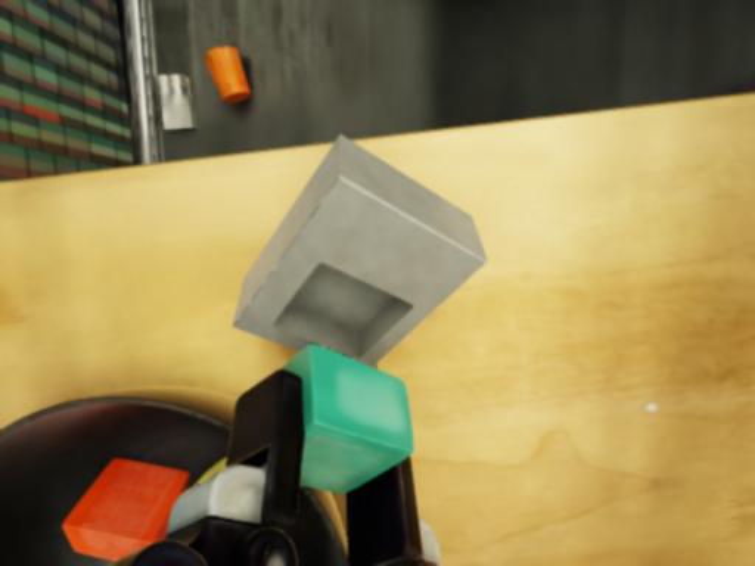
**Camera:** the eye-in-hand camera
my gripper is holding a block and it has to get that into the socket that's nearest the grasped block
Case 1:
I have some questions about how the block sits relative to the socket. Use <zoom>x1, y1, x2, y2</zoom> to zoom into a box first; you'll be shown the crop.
<zoom>100, 150, 490, 540</zoom>
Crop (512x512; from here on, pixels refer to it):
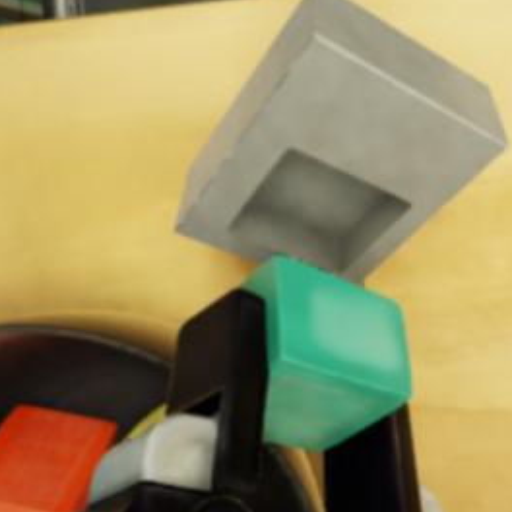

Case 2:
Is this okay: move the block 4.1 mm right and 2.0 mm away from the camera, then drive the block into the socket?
Not yet. Tilt the block's rear end 3° towards the camera, pivoting on its leading end. Twist it 6° counterclockwise, as seen from its rear end. Then make that move, and slide it straight in.

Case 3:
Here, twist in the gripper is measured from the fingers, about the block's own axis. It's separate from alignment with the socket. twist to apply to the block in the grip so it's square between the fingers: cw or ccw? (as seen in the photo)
cw

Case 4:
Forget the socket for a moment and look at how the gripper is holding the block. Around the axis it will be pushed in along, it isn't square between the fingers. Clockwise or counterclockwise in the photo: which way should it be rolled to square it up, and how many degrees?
clockwise, 8 degrees
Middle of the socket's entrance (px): (317, 217)
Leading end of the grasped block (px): (299, 311)
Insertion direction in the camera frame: [-0.05, -0.68, 0.73]
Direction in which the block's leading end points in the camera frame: [-0.07, -0.71, 0.70]

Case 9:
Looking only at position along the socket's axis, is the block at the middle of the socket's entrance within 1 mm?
No
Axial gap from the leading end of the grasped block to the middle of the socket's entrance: 32.2 mm
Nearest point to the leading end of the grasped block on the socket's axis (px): (316, 316)
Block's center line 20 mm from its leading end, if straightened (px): (296, 392)
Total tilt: 3°
